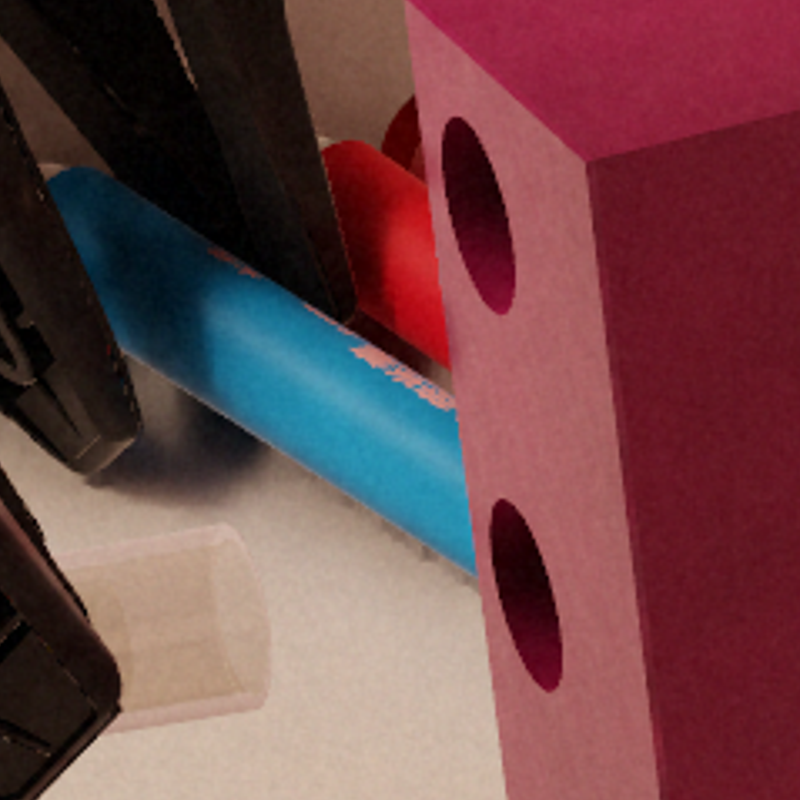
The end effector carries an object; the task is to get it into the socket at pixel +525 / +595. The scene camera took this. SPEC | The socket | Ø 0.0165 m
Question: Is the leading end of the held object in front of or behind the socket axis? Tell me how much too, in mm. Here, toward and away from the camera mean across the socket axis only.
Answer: in front, 11.4 mm

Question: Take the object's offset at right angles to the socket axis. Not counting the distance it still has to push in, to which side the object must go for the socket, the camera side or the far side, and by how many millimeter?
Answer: To the far side, 11.4 mm.

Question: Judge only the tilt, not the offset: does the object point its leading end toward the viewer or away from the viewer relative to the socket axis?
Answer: away

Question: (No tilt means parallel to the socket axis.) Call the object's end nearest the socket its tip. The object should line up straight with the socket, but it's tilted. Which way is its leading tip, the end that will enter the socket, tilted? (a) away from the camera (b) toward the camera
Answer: a

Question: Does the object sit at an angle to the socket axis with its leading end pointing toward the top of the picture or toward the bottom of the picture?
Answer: down
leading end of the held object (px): (241, 616)
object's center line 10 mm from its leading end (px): (121, 638)
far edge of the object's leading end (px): (215, 623)
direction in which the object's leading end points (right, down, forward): [0.90, -0.16, 0.40]

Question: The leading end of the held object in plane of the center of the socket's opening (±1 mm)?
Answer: no
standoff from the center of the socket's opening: 26.3 mm
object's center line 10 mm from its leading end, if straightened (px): (121, 648)
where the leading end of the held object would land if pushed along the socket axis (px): (548, 535)
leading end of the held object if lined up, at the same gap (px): (224, 676)
